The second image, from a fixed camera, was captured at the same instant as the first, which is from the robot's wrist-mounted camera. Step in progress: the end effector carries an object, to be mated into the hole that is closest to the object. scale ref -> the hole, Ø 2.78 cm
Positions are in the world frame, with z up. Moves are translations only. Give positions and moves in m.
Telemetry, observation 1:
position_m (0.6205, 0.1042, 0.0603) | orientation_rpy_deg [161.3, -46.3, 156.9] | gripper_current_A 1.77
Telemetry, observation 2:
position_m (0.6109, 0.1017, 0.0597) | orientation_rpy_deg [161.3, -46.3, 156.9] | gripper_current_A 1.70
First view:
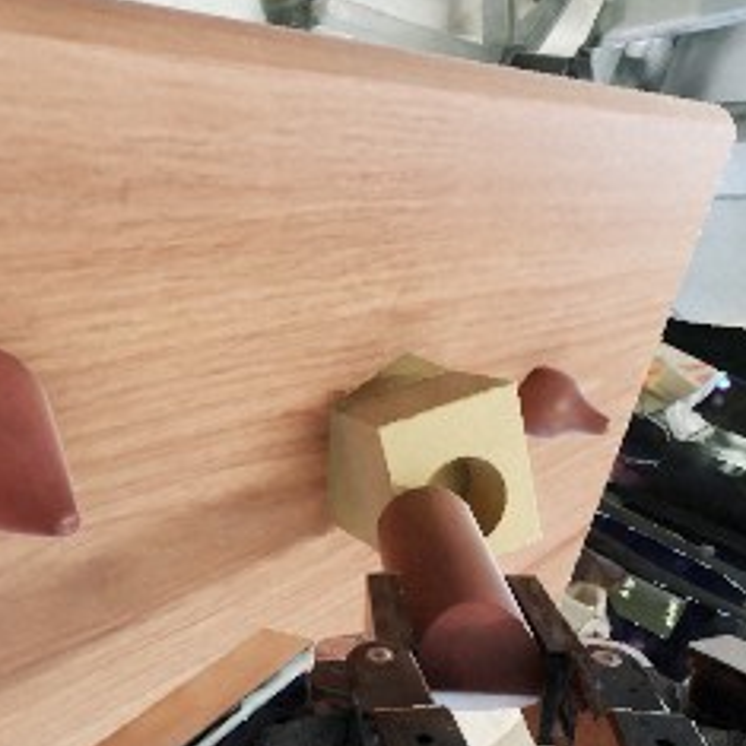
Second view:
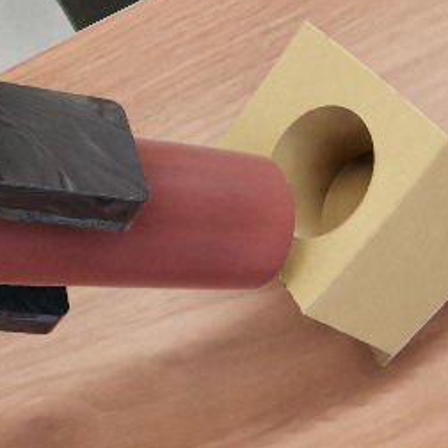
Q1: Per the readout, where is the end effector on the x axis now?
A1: 0.6109

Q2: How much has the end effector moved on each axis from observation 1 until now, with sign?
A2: (-0.0096, -0.0025, -0.0006)
